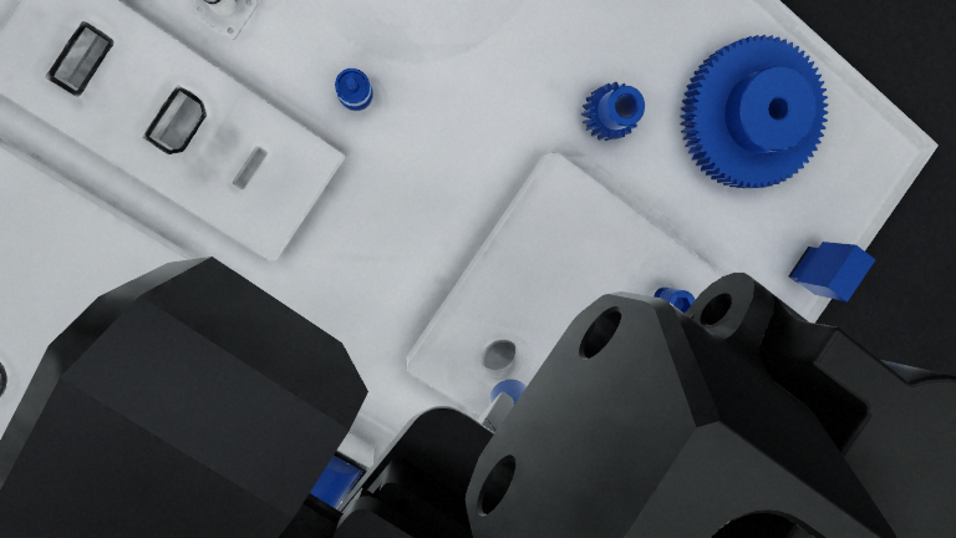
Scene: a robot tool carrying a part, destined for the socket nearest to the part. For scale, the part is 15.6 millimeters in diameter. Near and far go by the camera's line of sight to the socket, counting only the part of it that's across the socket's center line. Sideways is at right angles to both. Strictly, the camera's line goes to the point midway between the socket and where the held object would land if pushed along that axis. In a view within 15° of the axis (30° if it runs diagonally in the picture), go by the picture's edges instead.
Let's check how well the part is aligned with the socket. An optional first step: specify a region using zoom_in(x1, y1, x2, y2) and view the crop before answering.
zoom_in(440, 320, 580, 460)
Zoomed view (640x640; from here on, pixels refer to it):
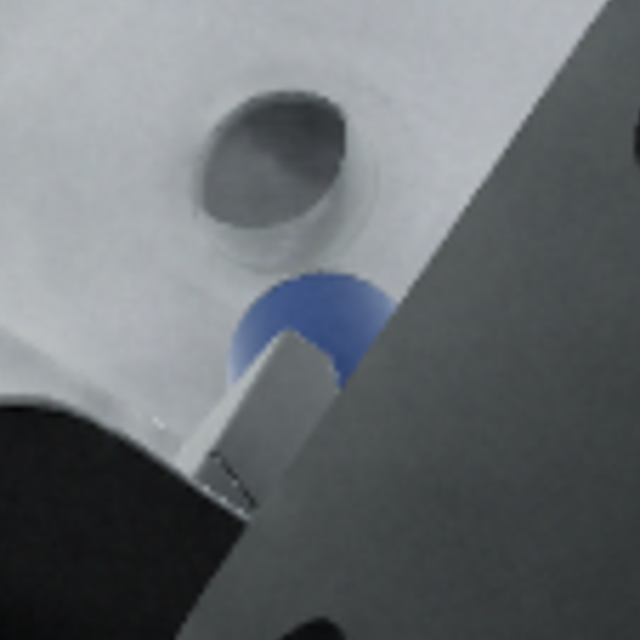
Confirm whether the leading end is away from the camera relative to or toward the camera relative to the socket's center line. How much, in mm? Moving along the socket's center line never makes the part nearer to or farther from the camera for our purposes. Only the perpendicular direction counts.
6.7 mm away
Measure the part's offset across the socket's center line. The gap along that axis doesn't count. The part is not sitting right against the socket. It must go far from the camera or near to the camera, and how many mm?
Near to the camera, by 6.7 mm.
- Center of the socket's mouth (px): [286, 183]
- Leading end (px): [322, 361]
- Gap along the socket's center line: 21.2 mm
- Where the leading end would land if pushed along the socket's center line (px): [273, 276]
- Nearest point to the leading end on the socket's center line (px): [336, 259]
